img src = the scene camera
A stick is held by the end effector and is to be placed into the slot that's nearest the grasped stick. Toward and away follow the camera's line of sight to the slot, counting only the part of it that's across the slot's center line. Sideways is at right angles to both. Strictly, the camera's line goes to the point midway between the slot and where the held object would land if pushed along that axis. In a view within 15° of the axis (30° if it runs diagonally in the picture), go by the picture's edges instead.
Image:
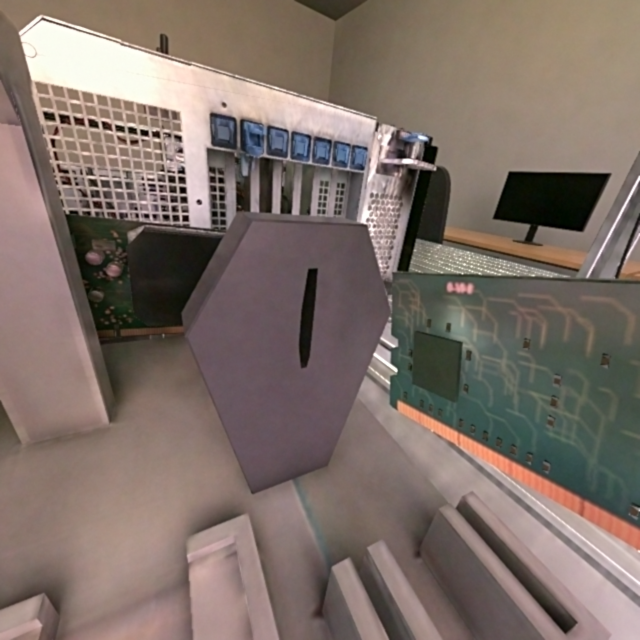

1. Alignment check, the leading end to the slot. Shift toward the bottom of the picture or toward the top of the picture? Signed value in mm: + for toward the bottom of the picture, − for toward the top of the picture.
10.6

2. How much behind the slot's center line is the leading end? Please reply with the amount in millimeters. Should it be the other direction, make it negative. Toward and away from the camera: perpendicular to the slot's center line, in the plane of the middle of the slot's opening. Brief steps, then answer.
Leading end at (392, 341), slot at (306, 322)
Gap along the axis ≈ 25.9 mm
Pushed straight in, it lands at (335, 299)
Its miss has a component of 6.0 px away from the viewer
Scale that way ≈ 2.75 px/mm
Offset = 6.0 / 2.75 = 2.2 mm
=> 2.2

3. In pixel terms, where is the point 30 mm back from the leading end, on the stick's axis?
(561, 394)

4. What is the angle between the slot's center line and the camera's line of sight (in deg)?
36°

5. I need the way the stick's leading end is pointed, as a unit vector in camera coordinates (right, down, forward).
[-0.53, -0.17, 0.83]

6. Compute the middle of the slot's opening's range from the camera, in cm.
8.2 cm
